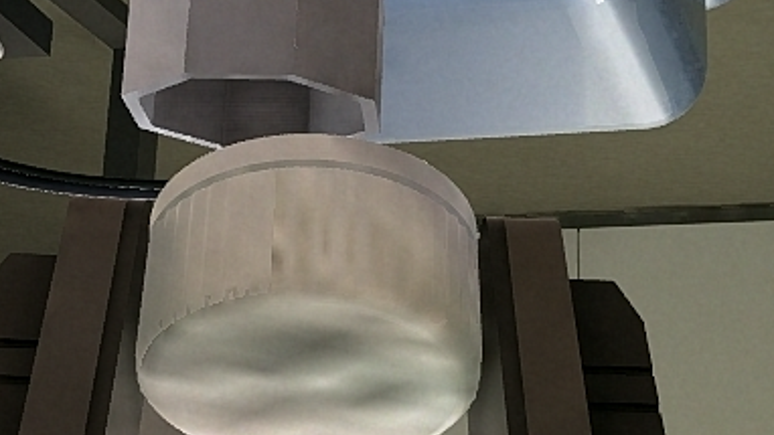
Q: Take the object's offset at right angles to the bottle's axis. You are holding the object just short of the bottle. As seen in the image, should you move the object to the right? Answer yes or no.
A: No

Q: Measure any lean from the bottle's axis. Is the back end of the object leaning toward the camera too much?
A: Yes
